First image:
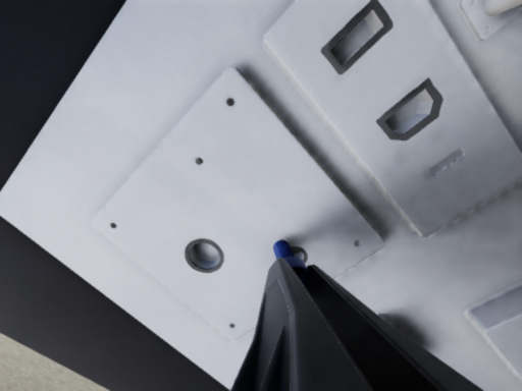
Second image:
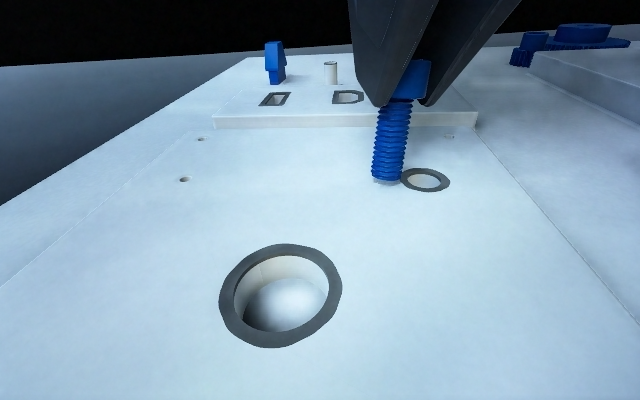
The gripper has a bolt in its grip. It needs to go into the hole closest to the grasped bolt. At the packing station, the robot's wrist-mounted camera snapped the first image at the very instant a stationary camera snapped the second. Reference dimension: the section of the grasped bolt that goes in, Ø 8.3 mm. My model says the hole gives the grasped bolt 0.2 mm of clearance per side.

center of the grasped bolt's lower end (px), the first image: (281, 246)
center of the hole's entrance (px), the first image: (295, 257)
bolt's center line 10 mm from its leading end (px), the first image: (285, 256)
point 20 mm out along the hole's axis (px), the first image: (298, 283)
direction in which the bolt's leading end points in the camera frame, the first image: [-0.12, -0.27, 0.96]
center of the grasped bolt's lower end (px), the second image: (385, 175)
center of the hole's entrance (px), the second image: (423, 179)
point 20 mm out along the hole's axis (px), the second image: (437, 105)
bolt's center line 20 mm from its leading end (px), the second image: (396, 97)
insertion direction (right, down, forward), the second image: [0.05, 0.81, 0.58]
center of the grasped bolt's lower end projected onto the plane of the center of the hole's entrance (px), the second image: (385, 180)
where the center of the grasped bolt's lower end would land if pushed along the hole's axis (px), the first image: (281, 244)
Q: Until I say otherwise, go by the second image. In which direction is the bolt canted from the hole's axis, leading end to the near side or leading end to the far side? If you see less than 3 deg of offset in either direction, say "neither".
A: near side
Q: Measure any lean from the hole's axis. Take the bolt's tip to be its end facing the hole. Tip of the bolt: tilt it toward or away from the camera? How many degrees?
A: Away, 12°
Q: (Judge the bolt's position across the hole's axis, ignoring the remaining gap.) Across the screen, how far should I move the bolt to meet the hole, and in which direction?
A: 10.1 mm to the right
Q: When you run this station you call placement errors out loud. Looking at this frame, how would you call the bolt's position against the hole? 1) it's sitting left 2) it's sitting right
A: 1
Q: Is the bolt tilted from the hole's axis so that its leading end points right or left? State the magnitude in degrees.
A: left, 2 deg
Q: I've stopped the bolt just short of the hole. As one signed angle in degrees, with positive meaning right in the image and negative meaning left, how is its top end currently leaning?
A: 2°
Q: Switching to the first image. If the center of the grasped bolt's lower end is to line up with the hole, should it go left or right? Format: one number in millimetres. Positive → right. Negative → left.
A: 7.1
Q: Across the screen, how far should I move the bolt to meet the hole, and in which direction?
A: 7.1 mm to the right
